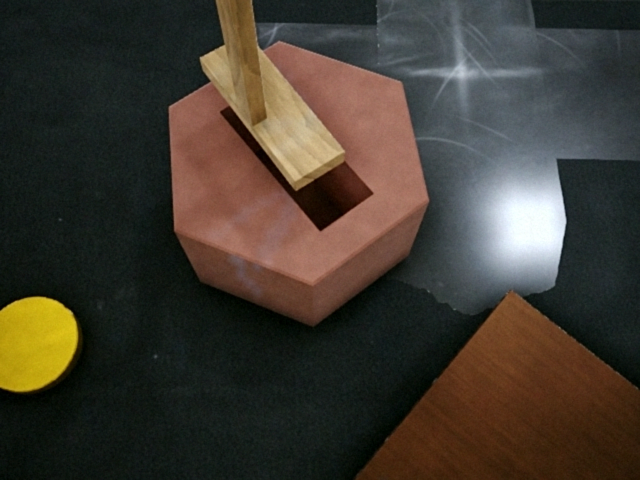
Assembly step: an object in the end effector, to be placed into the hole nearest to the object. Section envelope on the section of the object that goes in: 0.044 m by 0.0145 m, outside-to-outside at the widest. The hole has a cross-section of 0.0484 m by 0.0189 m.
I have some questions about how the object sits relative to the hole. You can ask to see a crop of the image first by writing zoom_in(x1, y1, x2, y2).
zoom_in(50, 10, 370, 330)
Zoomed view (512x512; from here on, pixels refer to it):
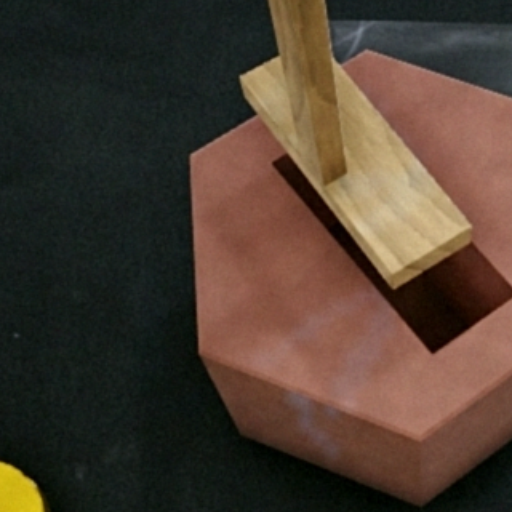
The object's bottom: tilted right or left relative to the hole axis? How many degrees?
0 degrees
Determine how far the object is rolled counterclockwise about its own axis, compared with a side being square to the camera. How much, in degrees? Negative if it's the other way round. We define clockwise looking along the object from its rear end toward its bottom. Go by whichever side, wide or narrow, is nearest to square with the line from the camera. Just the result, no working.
27
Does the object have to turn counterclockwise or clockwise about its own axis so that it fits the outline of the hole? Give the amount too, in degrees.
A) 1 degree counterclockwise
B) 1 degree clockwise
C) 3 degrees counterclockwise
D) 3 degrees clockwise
C
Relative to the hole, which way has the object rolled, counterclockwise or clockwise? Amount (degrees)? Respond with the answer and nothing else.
Clockwise, 3 degrees
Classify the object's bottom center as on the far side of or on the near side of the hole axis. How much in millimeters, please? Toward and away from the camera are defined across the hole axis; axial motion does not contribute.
Near side, 0.1 mm
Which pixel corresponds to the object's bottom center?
[353, 167]
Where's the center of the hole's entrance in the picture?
[391, 226]
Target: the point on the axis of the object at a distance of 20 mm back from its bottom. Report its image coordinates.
[343, 85]
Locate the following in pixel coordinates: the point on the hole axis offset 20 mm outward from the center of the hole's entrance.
[387, 160]
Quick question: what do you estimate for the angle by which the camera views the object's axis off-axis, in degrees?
35 degrees
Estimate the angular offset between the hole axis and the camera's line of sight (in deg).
31 degrees
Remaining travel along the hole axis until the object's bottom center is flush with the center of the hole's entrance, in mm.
19.1 mm
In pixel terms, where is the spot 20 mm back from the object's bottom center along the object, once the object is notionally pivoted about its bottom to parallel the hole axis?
[344, 85]
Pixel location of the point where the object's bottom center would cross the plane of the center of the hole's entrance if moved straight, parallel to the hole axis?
[360, 229]
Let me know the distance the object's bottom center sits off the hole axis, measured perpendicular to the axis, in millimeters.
5.4 mm
